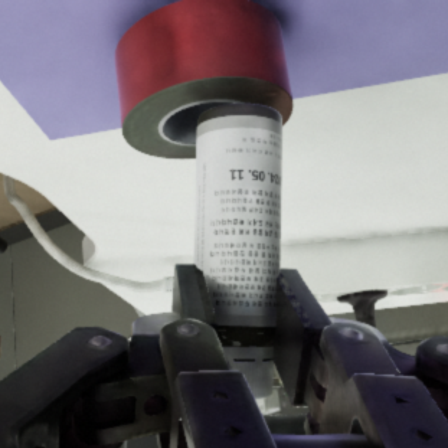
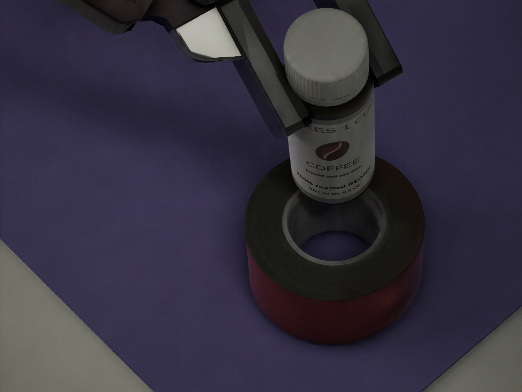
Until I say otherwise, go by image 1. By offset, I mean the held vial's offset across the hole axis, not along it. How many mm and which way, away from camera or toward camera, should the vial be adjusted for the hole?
10.8 mm away from the camera.
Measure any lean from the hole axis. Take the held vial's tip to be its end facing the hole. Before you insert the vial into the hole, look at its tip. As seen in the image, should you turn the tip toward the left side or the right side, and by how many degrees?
The left side, 8 degrees
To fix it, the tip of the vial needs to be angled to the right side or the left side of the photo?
It needs to be angled to the left side.
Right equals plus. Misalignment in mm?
9.6 mm
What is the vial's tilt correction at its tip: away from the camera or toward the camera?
The tip needs 8° away from the camera.
